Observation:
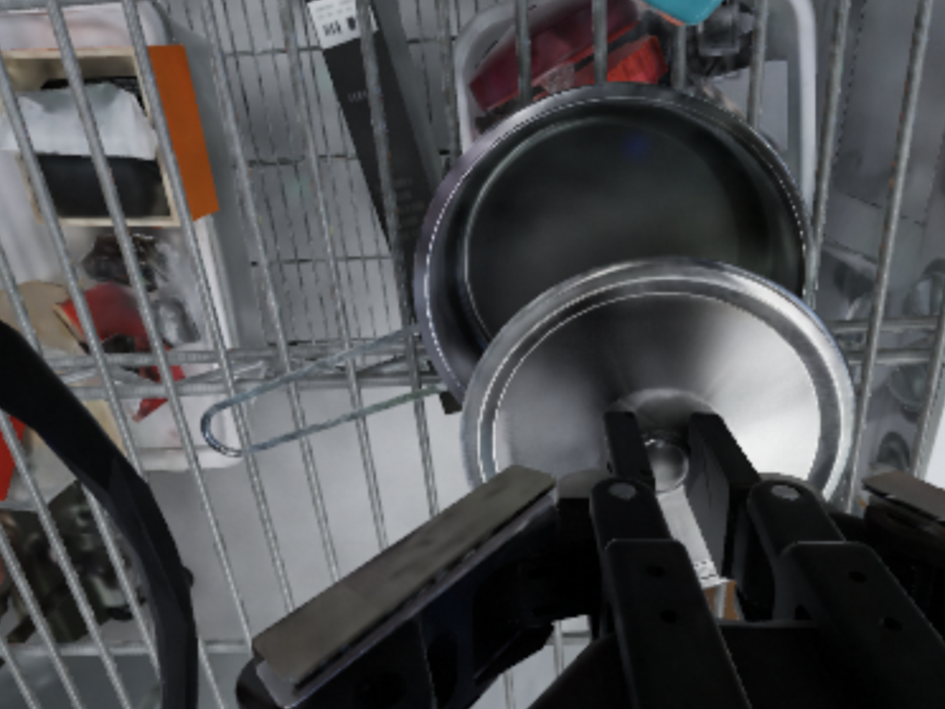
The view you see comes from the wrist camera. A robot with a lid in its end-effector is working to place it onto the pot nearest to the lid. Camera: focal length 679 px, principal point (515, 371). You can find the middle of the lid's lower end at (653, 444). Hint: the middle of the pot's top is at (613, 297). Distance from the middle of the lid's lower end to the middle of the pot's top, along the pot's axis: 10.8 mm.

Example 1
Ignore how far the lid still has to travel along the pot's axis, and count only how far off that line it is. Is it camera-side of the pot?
No.
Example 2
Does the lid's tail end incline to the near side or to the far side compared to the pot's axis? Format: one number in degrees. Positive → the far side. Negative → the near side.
0.6
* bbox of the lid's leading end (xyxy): [460, 256, 855, 592]
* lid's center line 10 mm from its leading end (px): (659, 466)
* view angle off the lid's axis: 32.5°
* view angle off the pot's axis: 19.4°
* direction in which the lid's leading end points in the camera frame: [0.05, -0.43, 0.90]
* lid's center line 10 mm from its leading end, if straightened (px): (659, 465)
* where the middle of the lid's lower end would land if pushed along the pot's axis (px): (647, 423)
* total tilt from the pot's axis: 0.9°
